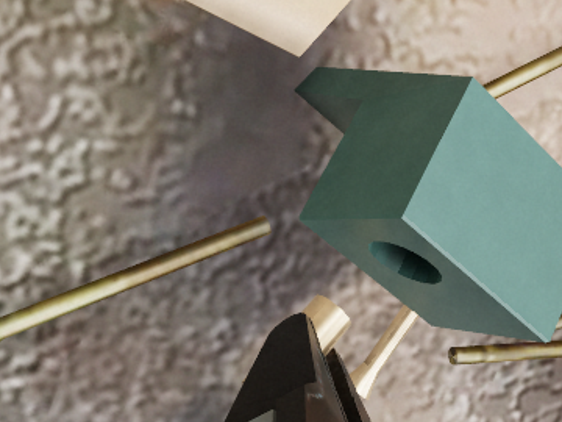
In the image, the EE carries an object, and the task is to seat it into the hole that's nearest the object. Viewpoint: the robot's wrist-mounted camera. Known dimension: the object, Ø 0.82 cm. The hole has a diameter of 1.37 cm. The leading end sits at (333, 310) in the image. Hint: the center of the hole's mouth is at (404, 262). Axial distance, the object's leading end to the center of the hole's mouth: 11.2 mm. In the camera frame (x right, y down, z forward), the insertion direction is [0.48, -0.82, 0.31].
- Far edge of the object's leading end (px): (330, 316)
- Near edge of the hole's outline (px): (411, 251)
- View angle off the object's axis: 74°
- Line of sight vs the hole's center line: 71°
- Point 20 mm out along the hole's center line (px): (354, 364)
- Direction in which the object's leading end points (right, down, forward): [0.65, -0.69, 0.30]
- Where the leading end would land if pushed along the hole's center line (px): (359, 258)
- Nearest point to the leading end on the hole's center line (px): (377, 318)
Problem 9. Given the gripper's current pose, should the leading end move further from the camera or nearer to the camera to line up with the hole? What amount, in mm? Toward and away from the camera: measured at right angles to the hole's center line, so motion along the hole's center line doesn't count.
Nearer, 9 mm
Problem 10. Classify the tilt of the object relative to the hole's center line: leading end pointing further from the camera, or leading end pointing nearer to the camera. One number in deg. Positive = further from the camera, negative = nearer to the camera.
+2
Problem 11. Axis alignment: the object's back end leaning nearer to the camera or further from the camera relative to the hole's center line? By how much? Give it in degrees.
Nearer, 2°
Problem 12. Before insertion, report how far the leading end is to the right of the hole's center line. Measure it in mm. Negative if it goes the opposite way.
-7
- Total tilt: 12°
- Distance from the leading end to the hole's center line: 12 mm
